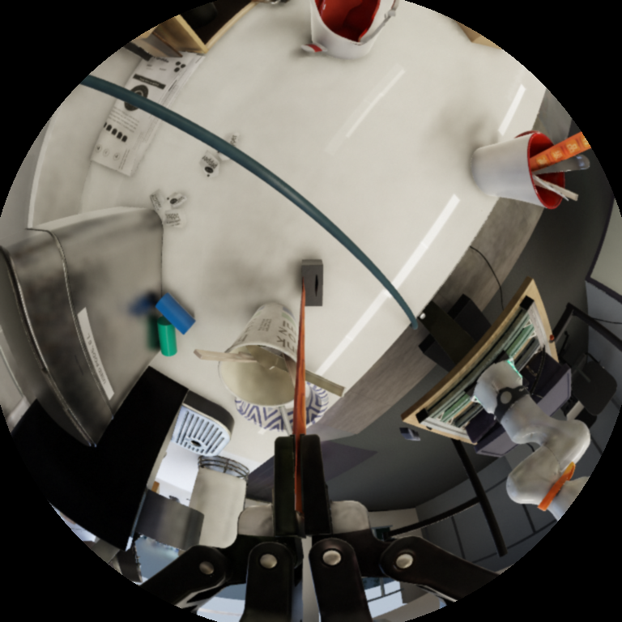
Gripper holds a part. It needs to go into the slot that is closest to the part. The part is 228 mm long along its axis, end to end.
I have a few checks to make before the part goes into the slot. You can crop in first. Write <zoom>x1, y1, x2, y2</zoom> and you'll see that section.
<zoom>260, 230, 360, 330</zoom>
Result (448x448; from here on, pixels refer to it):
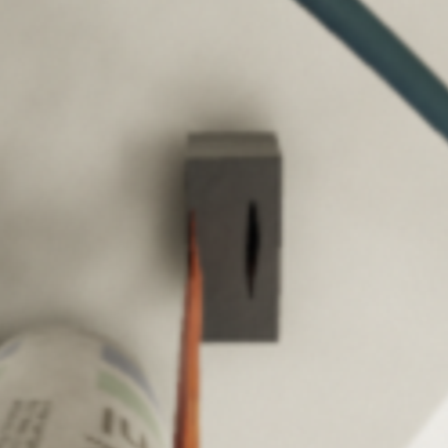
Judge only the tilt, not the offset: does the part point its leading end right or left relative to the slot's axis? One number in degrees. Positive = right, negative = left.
0
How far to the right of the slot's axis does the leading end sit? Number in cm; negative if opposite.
-1.53
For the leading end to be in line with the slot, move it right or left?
Right
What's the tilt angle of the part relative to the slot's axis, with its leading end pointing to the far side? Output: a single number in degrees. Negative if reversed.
2
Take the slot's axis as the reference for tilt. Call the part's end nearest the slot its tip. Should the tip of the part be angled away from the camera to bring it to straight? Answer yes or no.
no
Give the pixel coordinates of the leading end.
(194, 257)
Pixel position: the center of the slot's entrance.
(252, 250)
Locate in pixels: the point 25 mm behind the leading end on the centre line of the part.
(193, 292)
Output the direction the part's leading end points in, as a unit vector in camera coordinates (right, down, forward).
[-0.02, -0.42, 0.91]
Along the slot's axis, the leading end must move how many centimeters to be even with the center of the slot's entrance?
Can't tell exactly from this far: probably 0.00 to 2.00 cm. A closer look would help.
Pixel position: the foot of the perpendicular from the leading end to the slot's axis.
(253, 252)
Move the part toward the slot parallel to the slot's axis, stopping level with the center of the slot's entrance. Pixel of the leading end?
(194, 255)
